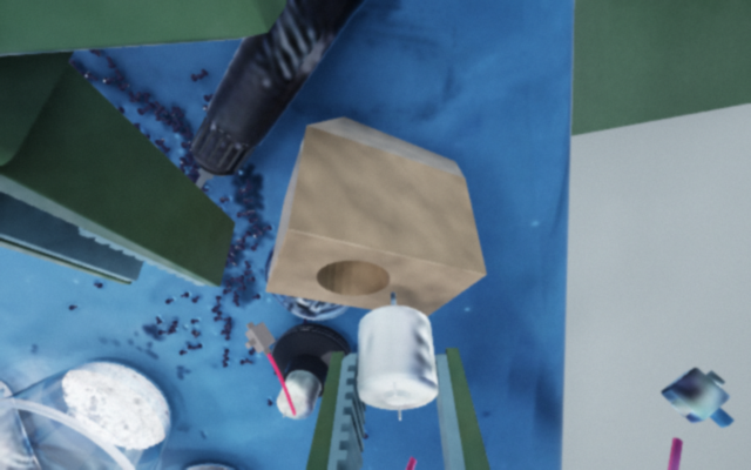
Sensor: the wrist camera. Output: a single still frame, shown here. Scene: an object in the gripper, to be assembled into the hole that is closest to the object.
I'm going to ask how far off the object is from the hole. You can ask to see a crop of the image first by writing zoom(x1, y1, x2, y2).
zoom(250, 170, 550, 470)
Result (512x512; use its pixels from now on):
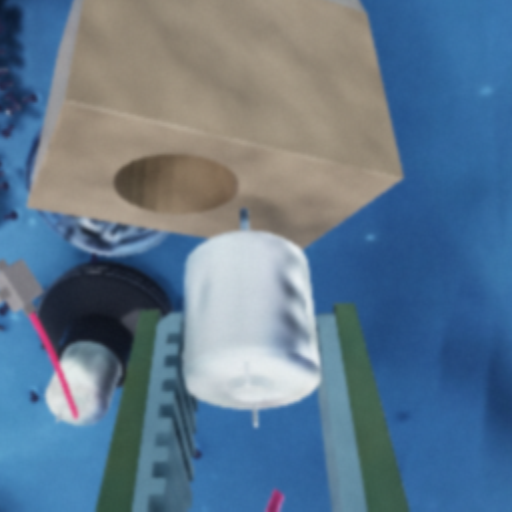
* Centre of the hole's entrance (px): (176, 186)
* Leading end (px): (244, 210)
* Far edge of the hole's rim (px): (179, 214)
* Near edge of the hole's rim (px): (173, 153)
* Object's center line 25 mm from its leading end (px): (248, 322)
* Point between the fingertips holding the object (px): (250, 353)
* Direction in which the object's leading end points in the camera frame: [0.01, -0.69, 0.73]
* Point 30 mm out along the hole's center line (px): (170, 333)
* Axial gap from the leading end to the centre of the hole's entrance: 4 mm
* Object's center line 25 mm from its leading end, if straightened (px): (248, 331)
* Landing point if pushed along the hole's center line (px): (243, 194)

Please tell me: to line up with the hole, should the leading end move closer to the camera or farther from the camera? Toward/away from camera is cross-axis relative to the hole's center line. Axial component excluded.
Closer

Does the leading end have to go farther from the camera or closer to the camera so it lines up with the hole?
Closer

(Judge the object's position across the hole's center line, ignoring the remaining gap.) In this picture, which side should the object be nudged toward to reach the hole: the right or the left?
It should be nudged toward the left.

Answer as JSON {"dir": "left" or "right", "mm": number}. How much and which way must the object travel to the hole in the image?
{"dir": "left", "mm": 14}

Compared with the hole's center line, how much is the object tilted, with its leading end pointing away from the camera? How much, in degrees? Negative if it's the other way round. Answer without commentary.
11

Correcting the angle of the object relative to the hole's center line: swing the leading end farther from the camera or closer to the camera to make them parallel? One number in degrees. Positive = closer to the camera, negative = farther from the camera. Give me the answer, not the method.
11
